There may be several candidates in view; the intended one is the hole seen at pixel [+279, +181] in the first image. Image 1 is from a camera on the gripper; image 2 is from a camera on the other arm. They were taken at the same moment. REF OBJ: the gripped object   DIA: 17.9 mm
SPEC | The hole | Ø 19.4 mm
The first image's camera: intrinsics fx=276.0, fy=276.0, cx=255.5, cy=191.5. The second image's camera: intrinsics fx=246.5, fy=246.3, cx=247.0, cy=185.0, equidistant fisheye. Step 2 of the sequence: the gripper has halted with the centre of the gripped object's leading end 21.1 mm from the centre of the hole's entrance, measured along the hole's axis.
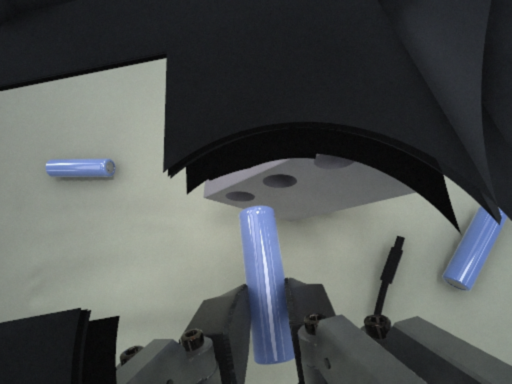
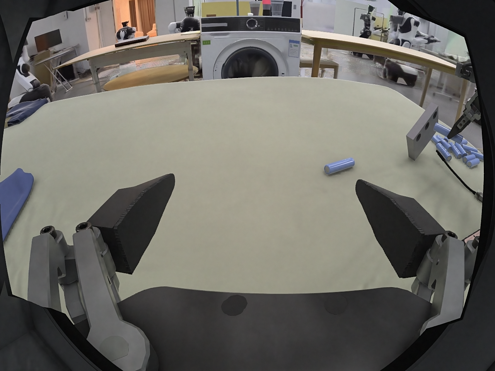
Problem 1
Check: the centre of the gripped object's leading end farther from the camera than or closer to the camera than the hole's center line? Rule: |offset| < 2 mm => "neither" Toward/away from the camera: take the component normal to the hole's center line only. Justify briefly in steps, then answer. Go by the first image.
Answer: The first image: leading end at [256, 211], hole at [279, 181]
The second image: leading end at [434, 126], hole at [427, 126]
Let g be the gap along the axis, d the offset away from the first image's camera, and s the offset to the right in the first image
s ≈ -12.4 mm
In the first image it looks 14.9 mm out along the axis: 0.92 g + 0.39 d + 0.02 s = 14.9
In the second image it looks -8.4 mm across the axis (down is positive): 0.98 d - 0.2 s = -8.4
Solving: g = 21.2 mm, d = -11.1 mm
Answer: closer
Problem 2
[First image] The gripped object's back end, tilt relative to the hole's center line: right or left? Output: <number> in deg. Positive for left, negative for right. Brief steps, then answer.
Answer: Leading end at [256, 211]
50 mm back along its center line: [270, 320]
If it were straight, that would be at [253, 320]
The difference has a component of 17.6 px right
At about 2.3 px/mm, that's 17.6 / 2.3 = 7.7 mm
Its back end leans asin(7.7 / 50) = 9° that way, so its leading end points left
Answer: -9
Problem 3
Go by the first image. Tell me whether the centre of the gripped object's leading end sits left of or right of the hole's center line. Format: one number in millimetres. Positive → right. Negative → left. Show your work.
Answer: Leading end at [256, 211], hole at [279, 181]
Gap along the axis ≈ 21.1 mm
Pushed straight in, it lands at [257, 173]
Its miss has a component of 22.6 px left
Scale that way ≈ 1.83 px/mm
Offset = 22.6 / 1.83 = 12.3 mm
Answer: -12.3
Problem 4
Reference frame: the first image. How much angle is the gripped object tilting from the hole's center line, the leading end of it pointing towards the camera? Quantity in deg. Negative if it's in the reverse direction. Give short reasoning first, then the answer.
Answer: If it were straight, the gripped object would be seen about 73° from end-on
It's seen about 71° from end-on
Its back end leans 73 - 71 = 2° closer to the camera, so its leading end points farther from the camera
Answer: -2
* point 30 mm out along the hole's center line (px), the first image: [279, 234]
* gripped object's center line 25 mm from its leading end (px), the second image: [445, 131]
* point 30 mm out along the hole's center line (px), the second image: [438, 132]
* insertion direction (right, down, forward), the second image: [-0.45, -0.56, 0.69]
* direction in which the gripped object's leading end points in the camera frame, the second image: [-0.58, -0.50, 0.64]
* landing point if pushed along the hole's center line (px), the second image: [426, 121]
